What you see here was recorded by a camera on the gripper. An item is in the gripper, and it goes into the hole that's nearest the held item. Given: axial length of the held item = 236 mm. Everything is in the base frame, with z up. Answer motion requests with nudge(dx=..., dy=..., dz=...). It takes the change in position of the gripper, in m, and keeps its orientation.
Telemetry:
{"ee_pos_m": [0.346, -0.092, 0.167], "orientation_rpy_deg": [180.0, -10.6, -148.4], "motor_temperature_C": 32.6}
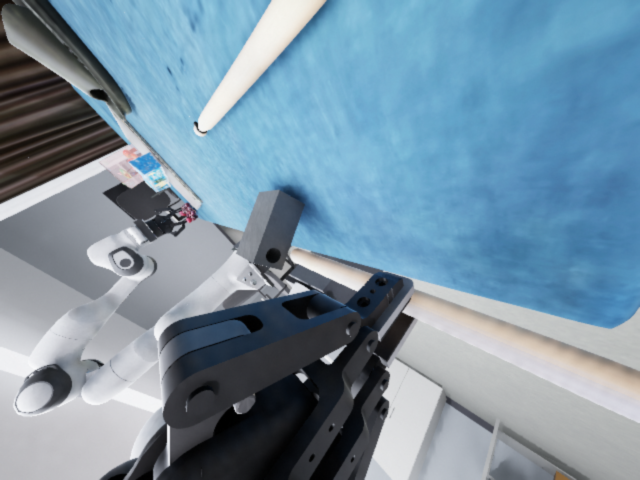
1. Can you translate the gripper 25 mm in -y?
nudge(dx=0.000, dy=-0.025, dz=0.000)
